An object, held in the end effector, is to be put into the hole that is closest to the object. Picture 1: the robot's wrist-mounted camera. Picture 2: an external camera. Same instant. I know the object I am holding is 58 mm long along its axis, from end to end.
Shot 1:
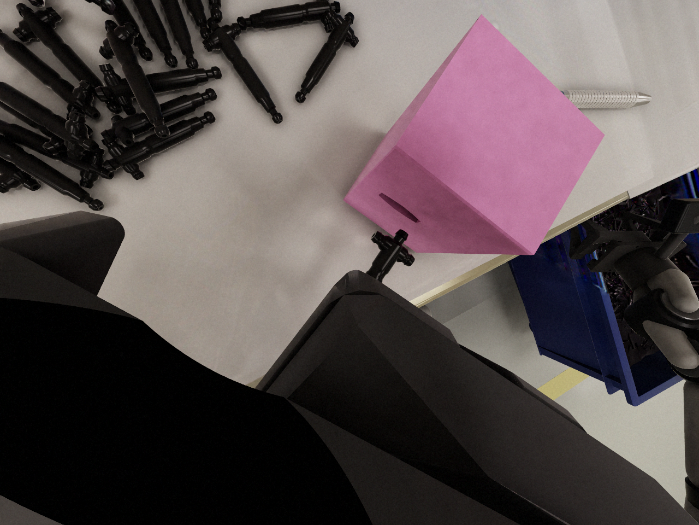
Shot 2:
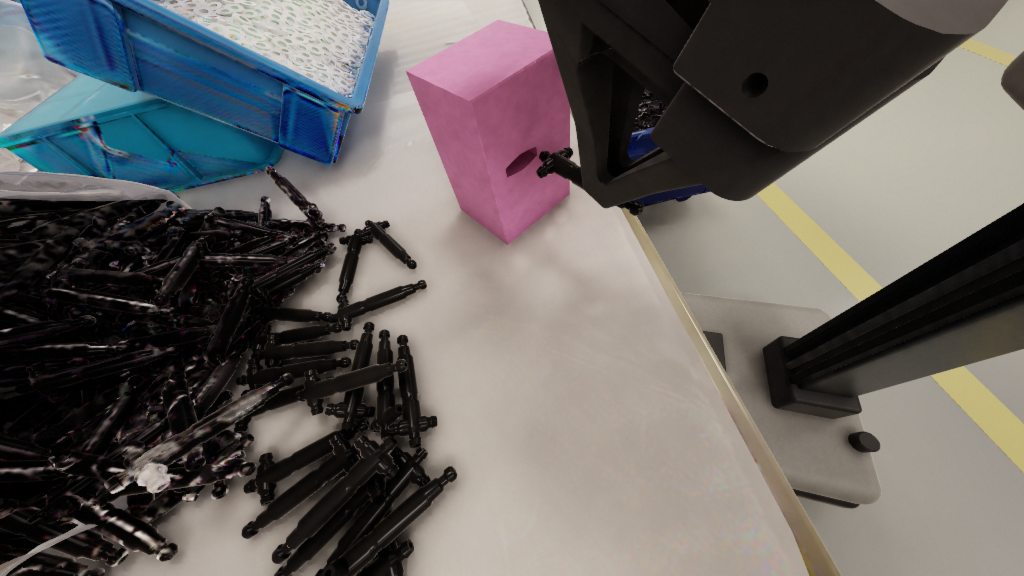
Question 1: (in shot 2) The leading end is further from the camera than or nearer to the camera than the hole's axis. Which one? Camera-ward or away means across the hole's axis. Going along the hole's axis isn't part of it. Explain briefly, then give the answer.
Shot 2: leading end at (542, 155), hole at (521, 161)
Shot 1: leading end at (403, 232), hole at (399, 208)
Let g be the gap along the axis, d the offset away from shot 2's camera, and s the offset downward in shot 2
s ≈ -7.4 mm
In shot 2 it looks 7.6 mm out along the axis: 0.77 g + 0.63 d + 0.02 s = 7.6
In shot 1 it looks 7.6 mm out along the axis: 0.95 g + 0.28 d + 0.15 s = 7.6
Solving: g = 8.7 mm, d = 1.7 mm
Answer: Further
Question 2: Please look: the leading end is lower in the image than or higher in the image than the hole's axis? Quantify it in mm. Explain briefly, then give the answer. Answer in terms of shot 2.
Leading end at (542, 155), hole at (521, 161)
Gap along the axis ≈ 8.7 mm
Pushed straight in, it lands at (530, 148)
Its miss has a component of 15.4 px toward the top of the picture
Scale that way ≈ 2.09 px/mm
Offset = 15.4 / 2.09 = 7.4 mm
Answer: 7.4 mm higher
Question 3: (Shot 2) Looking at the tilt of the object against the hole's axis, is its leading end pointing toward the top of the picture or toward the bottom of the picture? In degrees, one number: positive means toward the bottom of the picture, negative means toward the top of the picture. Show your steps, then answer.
Leading end at (542, 155)
50 mm back along its center line: (625, 202)
If it were straight, that would be at (626, 198)
The difference has a component of 3.7 px toward the bottom of the picture
At about 2.55 px/mm, that's 3.7 / 2.55 = 1.5 mm
Its tail end leans asin(1.5 / 50) = 2° that way, so its leading end points toward the top of the picture
Answer: -2
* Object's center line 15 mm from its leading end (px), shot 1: (385, 260)
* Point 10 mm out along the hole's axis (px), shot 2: (535, 169)
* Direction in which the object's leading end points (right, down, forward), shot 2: [-0.67, -0.59, 0.45]
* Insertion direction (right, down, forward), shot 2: [-0.67, -0.57, 0.47]
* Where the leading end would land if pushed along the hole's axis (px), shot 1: (414, 215)
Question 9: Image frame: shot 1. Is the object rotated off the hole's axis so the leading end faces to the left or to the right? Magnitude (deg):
1° right
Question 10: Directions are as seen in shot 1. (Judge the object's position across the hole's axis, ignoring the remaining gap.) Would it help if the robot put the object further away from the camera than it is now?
Yes
